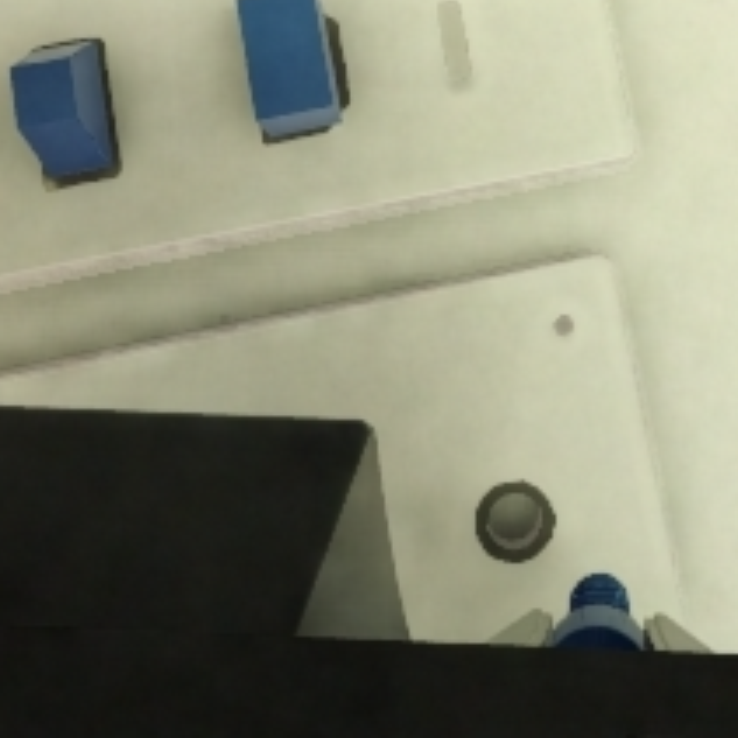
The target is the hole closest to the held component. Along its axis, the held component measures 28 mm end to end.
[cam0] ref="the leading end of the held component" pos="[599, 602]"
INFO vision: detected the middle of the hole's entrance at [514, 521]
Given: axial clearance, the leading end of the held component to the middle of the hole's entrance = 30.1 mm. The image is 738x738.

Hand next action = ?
Swing the held component's rear end 6.6 degrees right and 6.5 degrees toward the top of the picture, pivoting on its leading end. Shift the held component 11 mm left and 6 mm toward the top of the picture. Then guide it straight in.

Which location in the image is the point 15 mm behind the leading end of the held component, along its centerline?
[597, 643]

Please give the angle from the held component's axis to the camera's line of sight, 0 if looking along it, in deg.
18.0 degrees

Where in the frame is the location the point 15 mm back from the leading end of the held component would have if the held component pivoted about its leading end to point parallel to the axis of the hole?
[611, 628]

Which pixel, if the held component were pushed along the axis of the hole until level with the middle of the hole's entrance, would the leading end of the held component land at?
[580, 562]
